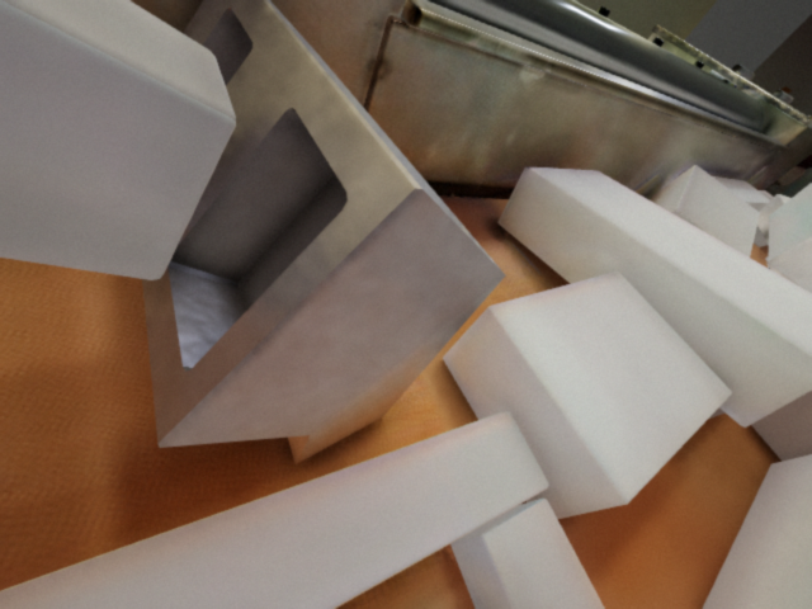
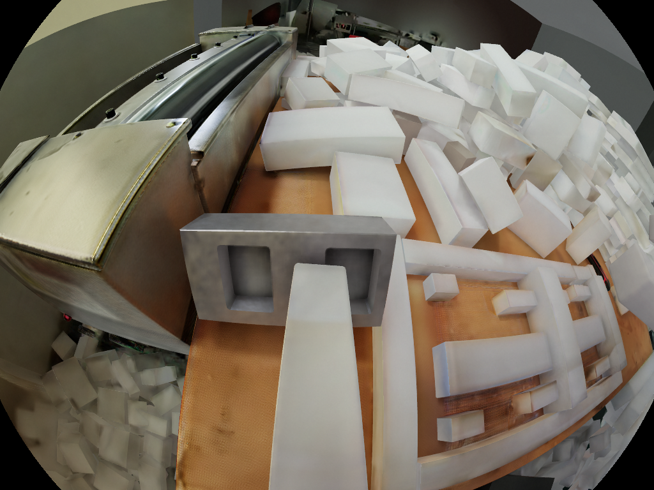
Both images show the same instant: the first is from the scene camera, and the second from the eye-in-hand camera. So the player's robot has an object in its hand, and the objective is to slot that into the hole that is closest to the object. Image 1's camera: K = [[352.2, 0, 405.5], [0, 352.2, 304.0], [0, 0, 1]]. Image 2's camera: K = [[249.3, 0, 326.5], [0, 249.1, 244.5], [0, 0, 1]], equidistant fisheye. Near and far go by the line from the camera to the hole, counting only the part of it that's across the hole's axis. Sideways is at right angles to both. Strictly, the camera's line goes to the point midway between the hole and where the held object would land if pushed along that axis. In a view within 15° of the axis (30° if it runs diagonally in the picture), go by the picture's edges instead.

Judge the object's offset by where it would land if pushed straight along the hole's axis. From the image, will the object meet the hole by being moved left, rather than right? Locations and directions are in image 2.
No

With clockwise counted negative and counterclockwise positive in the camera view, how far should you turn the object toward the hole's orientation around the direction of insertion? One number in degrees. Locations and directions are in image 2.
+2.8°

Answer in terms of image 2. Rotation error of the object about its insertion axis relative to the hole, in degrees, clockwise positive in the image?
+2.8

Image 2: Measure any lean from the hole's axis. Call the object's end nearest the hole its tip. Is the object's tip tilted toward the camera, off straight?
Yes.

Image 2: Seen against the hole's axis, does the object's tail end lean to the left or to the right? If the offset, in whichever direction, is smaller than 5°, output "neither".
neither

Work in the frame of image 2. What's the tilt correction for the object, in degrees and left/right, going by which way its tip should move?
2.4° left
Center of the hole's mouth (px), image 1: (239, 236)
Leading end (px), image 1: (189, 173)
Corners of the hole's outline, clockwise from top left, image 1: (291, 103), (351, 200), (184, 376), (166, 260)
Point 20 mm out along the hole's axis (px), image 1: (125, 187)
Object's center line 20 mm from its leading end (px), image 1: (68, 128)
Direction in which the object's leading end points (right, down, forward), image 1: [0.66, 0.13, 0.74]
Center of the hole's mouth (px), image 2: (350, 283)
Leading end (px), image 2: (317, 291)
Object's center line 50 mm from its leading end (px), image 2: (316, 360)
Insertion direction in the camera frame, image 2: [-0.03, -0.37, 0.93]
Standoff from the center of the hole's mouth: 6.0 mm
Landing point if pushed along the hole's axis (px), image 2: (317, 286)
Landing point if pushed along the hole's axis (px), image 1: (214, 186)
